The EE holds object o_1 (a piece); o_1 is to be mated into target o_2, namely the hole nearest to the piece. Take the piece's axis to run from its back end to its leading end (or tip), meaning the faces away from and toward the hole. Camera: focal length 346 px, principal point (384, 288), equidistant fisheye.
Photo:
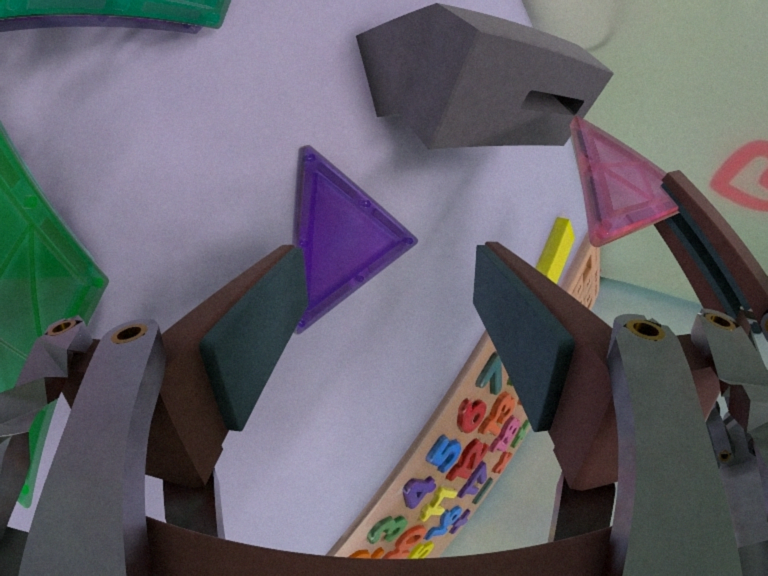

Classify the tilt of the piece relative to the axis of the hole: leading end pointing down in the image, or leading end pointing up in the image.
Down
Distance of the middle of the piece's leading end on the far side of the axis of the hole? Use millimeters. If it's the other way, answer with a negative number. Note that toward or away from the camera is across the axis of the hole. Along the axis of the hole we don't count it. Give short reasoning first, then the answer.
Leading end at (573, 120), hole at (555, 104)
Gap along the axis ≈ 9.9 mm
Pushed straight in, it lands at (557, 105)
Its miss has a component of 2.7 px farther from the camera
Scale that way ≈ 1.2 px/mm
Offset = 2.7 / 1.2 = 2.3 mm
So: +2.3
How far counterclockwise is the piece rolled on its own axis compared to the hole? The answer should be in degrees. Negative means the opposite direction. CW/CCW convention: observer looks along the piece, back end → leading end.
+1
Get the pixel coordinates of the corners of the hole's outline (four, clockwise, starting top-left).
(530, 89), (585, 100), (574, 115), (519, 109)
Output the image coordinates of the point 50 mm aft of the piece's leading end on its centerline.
(659, 211)
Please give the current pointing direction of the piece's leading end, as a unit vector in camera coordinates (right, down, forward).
[-0.42, -0.81, 0.42]
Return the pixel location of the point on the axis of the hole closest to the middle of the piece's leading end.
(570, 119)
